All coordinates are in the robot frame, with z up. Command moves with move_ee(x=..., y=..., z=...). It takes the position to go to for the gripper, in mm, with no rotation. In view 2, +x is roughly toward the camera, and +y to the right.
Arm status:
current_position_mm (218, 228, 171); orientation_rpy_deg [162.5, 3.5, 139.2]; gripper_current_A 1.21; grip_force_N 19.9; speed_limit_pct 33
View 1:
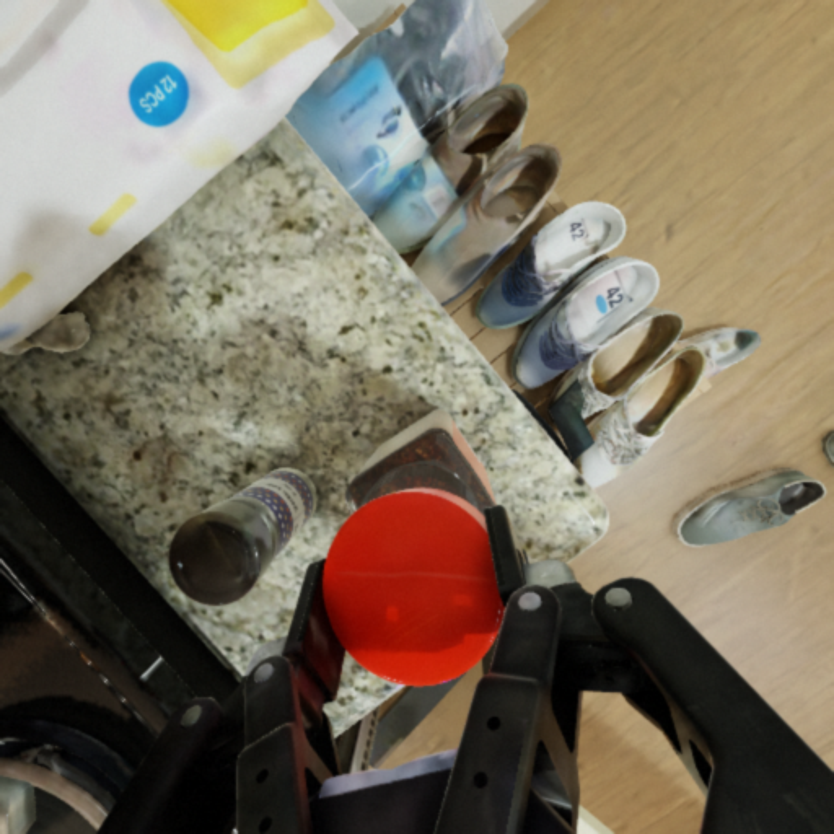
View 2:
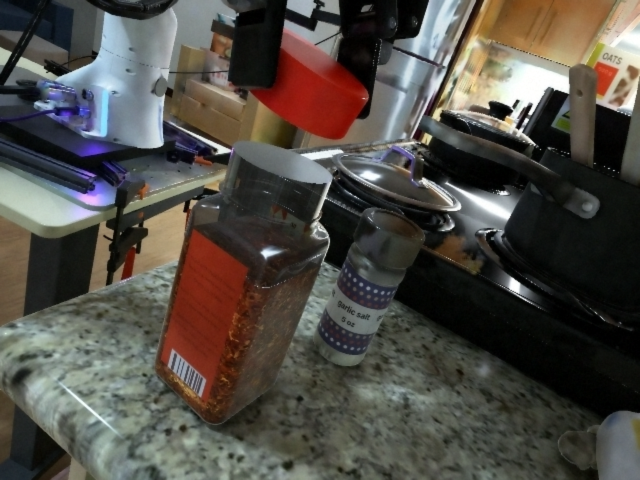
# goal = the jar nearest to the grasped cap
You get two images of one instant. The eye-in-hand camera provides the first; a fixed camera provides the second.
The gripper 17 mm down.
move_ee(x=218, y=228, z=154)
